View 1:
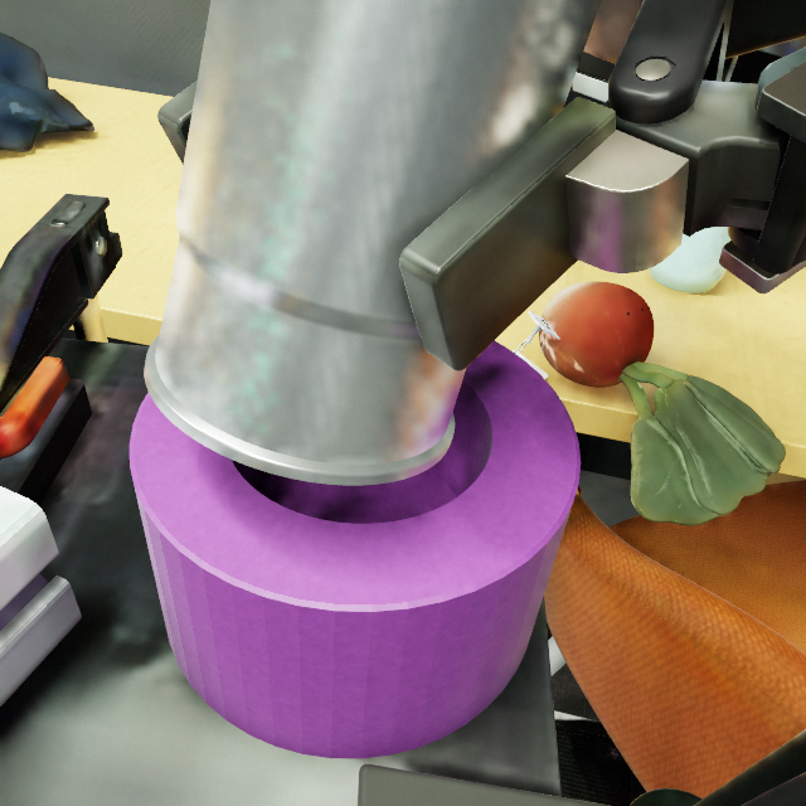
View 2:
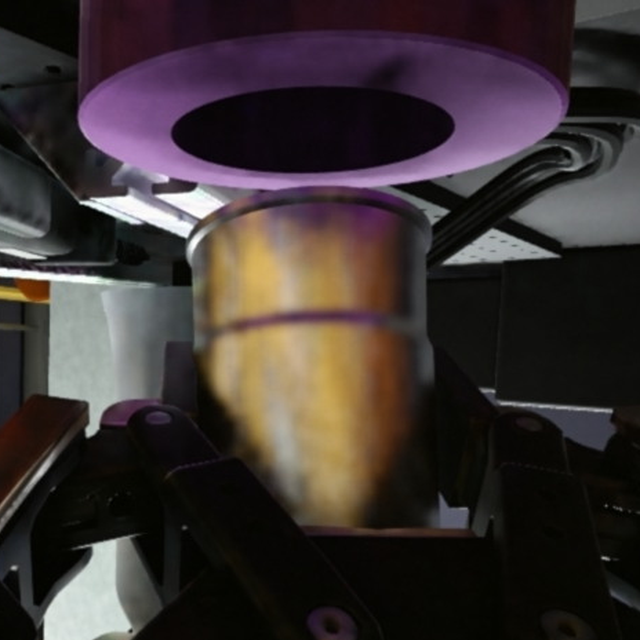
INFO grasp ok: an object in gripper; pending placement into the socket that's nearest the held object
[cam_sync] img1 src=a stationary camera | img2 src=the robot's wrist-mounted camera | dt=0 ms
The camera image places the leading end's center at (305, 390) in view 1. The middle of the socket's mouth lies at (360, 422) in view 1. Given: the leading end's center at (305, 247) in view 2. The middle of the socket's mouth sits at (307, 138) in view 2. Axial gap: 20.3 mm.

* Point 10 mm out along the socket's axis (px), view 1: (362, 386)
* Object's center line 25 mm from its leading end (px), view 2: (307, 346)
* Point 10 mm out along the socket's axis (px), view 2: (305, 186)
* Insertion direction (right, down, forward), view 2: [0.03, -1.00, -0.07]
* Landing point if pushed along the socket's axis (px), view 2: (308, 161)
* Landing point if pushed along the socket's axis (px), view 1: (306, 467)
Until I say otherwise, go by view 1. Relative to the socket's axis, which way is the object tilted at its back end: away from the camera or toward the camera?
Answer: Away
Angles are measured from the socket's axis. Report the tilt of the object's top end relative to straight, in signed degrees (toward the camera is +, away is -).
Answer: -10°
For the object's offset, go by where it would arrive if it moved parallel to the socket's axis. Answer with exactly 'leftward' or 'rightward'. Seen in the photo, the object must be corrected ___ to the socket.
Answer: rightward
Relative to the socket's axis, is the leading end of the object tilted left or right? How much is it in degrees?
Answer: 13° left
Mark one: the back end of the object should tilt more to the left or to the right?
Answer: left
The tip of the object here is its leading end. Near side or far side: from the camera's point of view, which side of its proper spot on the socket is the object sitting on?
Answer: Near side
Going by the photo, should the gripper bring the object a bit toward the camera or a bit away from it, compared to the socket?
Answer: A bit away from the camera, 14.3 mm.
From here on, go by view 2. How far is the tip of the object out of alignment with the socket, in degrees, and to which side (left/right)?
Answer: 3 degrees, left
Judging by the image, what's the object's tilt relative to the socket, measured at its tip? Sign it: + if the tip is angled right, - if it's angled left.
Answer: -3°
